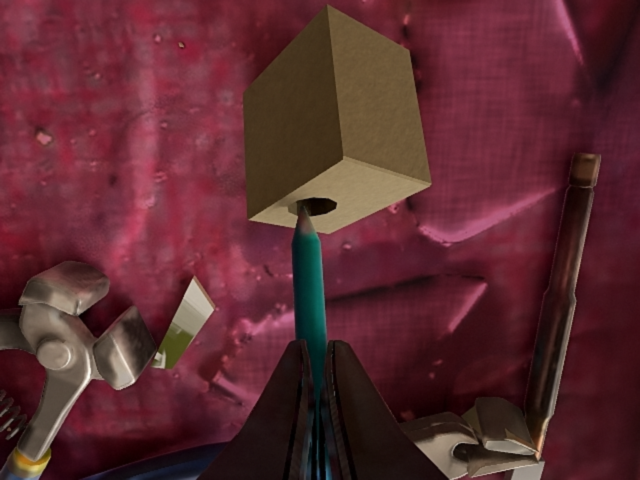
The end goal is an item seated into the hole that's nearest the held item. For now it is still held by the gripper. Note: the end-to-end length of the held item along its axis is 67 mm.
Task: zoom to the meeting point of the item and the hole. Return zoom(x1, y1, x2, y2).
zoom(210, 170, 380, 340)
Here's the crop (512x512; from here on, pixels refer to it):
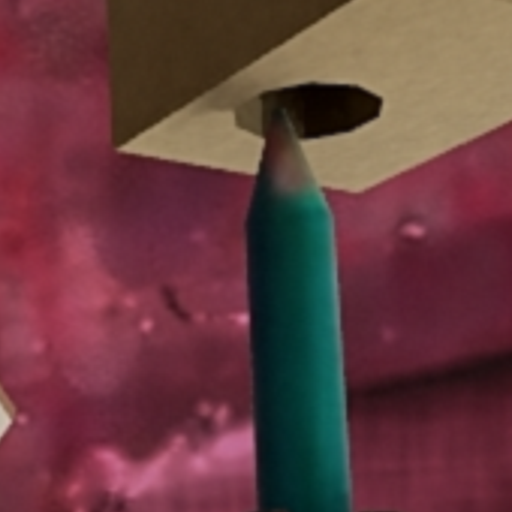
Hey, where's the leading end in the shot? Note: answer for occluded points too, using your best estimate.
(279, 110)
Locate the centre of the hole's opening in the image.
(308, 112)
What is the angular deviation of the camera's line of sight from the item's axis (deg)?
68 degrees
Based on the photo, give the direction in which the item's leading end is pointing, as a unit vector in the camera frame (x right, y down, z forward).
[-0.06, -0.95, 0.31]
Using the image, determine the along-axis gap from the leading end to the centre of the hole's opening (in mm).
1 mm
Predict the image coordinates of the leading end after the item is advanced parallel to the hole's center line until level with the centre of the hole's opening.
(278, 101)
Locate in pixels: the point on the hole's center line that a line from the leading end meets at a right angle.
(309, 121)
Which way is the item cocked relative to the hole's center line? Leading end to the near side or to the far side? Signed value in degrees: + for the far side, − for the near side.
0
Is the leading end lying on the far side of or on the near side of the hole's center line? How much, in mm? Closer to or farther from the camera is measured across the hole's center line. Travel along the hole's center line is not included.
near side, 3 mm
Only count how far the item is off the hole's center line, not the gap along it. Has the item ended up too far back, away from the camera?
No
